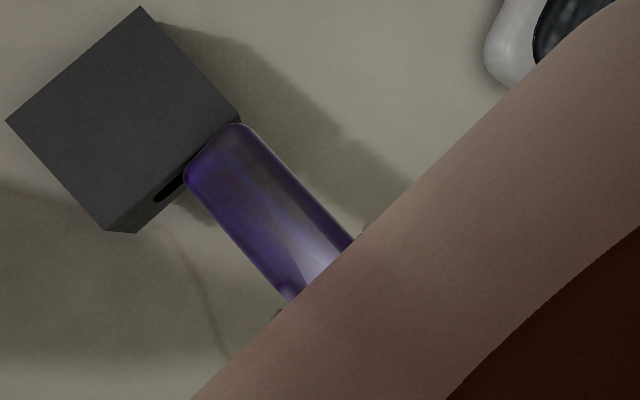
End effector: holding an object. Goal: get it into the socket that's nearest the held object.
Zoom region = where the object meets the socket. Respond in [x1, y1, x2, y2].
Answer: [70, 60, 350, 340]
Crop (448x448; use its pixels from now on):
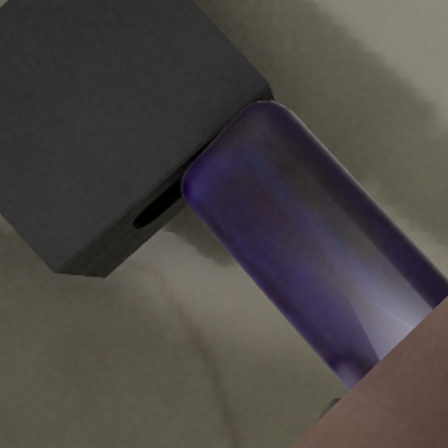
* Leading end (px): (222, 138)
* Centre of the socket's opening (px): (188, 180)
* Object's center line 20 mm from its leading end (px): (298, 222)
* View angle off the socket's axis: 78°
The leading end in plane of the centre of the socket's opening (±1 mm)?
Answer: Yes
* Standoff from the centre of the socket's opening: 1 mm
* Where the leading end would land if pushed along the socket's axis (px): (219, 135)
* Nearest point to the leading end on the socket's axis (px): (191, 183)
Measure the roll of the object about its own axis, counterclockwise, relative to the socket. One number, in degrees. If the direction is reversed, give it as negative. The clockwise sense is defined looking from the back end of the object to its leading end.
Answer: 14
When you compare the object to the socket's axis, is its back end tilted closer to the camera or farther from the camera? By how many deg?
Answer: 11° closer
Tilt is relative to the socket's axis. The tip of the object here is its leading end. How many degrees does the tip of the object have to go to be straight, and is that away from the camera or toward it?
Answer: 11°, toward the camera
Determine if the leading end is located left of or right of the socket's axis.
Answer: Right
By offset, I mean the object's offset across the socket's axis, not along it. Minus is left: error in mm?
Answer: 9 mm
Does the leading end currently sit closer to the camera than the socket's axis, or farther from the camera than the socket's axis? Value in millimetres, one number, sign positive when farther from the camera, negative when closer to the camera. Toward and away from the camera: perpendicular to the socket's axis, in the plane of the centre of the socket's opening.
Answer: -11
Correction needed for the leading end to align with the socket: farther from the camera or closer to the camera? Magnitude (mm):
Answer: 11 mm farther
